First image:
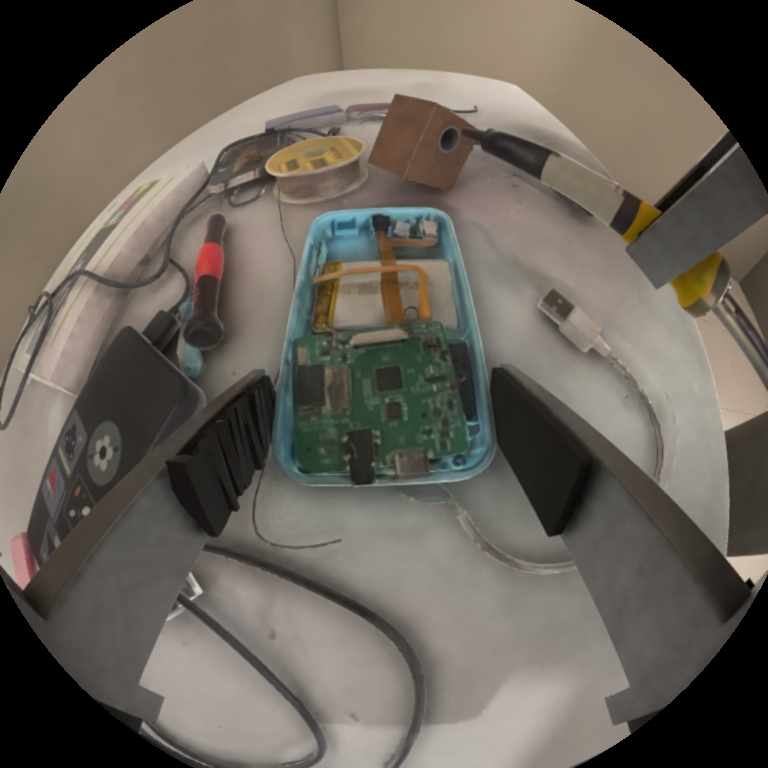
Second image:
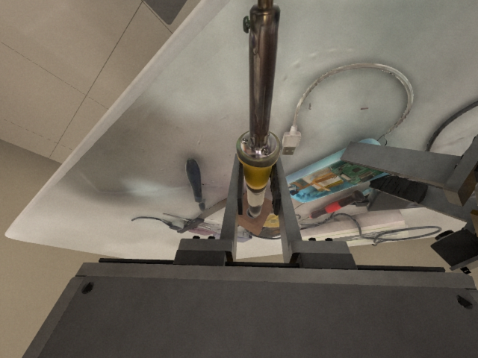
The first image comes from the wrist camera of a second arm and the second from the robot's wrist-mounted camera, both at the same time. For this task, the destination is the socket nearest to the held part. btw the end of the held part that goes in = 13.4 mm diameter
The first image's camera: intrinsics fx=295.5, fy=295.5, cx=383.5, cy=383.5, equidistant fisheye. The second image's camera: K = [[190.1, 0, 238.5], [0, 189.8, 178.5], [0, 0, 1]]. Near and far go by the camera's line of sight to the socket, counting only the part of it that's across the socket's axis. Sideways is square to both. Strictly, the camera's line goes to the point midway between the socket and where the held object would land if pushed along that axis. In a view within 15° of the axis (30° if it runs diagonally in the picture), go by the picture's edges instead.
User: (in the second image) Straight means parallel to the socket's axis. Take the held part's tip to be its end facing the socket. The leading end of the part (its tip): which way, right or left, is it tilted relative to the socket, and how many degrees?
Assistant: Right, 6°
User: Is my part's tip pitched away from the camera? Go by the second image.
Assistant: Yes.
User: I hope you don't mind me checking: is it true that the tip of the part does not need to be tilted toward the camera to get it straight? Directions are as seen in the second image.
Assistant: No
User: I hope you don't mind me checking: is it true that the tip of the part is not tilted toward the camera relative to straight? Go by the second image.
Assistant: Yes
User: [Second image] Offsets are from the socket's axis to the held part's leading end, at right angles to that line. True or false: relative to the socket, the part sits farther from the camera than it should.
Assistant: False
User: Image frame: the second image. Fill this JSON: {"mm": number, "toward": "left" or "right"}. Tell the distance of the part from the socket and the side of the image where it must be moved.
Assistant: {"mm": 4.0, "toward": "left"}
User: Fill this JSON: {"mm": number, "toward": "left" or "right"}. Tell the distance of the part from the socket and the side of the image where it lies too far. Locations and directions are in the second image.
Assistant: {"mm": 4.0, "toward": "right"}
